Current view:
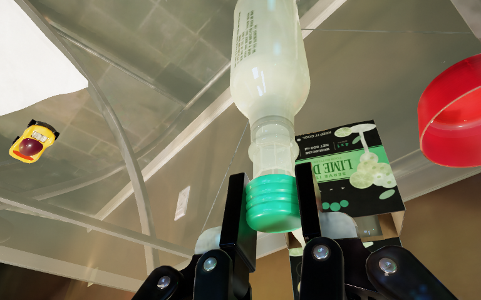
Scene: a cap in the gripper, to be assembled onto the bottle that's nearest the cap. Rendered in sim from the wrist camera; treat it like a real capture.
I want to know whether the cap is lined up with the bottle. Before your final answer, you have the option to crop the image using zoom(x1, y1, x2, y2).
zoom(200, 110, 330, 240)
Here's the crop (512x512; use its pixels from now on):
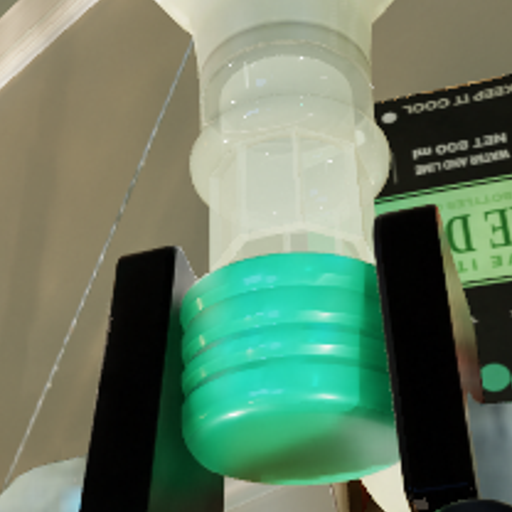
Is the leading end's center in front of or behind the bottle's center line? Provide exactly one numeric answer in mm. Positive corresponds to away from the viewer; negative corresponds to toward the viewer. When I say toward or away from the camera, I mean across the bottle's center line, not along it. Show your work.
Leading end at [293, 301], bottle at [295, 272]
Gap along the axis ≈ 7.0 mm
Pushed straight on, it lands at [290, 251]
Its miss has a component of 21.4 px toward the viewer
Scale that way ≈ 4.83 px/mm
Offset = 21.4 / 4.83 = 4.4 mm
So: -4.4
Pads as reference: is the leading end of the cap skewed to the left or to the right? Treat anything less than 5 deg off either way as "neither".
neither
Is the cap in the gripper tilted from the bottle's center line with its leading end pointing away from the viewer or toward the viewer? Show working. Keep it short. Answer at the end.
If it were straight, the cap would be seen about 57° from end-on
It's seen about 64° from end-on
Its tail end leans 64 - 57 = 7° away from the viewer, so its leading end points toward the viewer
So: toward
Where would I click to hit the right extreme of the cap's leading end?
[407, 296]
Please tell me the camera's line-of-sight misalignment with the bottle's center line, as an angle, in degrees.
56
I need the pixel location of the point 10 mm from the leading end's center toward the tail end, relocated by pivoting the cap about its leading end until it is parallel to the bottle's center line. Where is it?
[297, 379]
